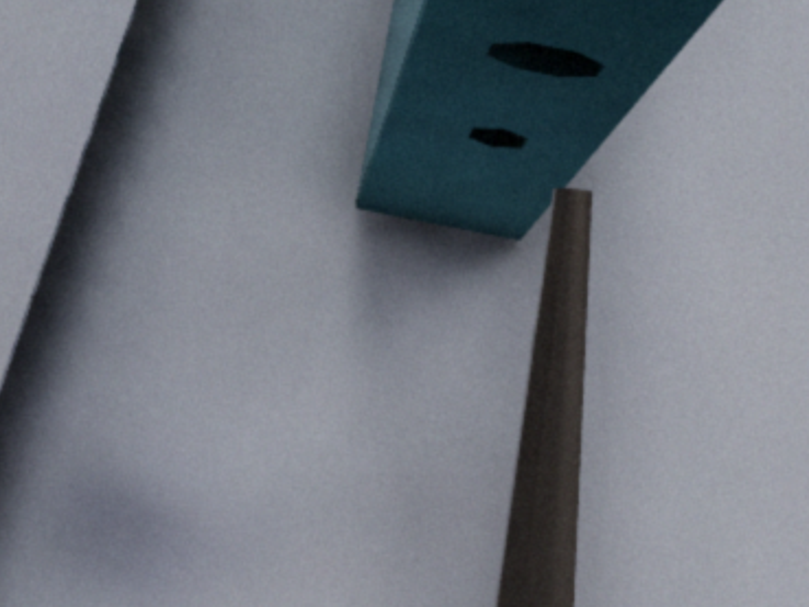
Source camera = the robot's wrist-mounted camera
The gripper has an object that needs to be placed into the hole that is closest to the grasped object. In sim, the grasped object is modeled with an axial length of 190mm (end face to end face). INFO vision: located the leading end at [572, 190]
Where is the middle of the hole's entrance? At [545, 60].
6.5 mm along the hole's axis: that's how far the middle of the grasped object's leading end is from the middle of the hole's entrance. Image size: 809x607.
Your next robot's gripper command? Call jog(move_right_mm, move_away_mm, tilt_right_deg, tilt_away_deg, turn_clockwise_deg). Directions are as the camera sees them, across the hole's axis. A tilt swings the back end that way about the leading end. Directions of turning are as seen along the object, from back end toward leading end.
jog(-2.8, -4.5, -3, -12, 0)
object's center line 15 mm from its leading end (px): [550, 435]
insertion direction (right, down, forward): [0.18, -0.94, 0.28]
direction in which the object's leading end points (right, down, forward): [0.10, -0.99, 0.08]
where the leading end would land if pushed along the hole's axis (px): [587, 92]
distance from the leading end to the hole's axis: 5.3 mm
